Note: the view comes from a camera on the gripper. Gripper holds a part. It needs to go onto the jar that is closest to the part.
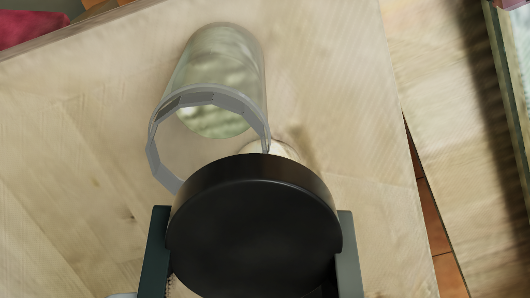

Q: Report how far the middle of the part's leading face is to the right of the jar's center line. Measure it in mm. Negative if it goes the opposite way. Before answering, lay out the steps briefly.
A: Leading end at [253, 221], jar at [207, 156]
Gap along the axis ≈ 31.5 mm
Pushed straight on, it lands at [254, 166]
Its miss has a component of 47.5 px to the right
Scale that way ≈ 2.74 px/mm
Offset = 47.5 / 2.74 = 17.3 mm
So: 17.3
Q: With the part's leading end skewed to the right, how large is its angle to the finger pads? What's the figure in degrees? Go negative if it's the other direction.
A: 0
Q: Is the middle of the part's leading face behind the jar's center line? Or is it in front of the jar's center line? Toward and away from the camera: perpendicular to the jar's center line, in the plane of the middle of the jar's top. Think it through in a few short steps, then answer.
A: Leading end at [253, 221], jar at [207, 156]
Gap along the axis ≈ 31.5 mm
Pushed straight on, it lands at [254, 166]
Its miss has a component of 5.4 px away from the viewer
Scale that way ≈ 2.31 px/mm
Offset = 5.4 / 2.31 = 2.3 mm
So: behind
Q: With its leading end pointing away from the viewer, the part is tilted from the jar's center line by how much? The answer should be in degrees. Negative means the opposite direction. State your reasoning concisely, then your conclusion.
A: Leading end at [253, 221]
10 mm back along its center line: [254, 245]
If it were straight, that would be at [253, 244]
The difference has a component of 0.6 px away from the viewer
At about 2.62 px/mm, that's 0.6 / 2.62 = 0.2 mm
Its rear end leans asin(0.2 / 10) = 1° that way, so its leading end points toward the viewer
So: -1
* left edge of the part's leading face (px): [170, 216]
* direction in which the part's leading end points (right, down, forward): [-0.03, -0.53, 0.85]
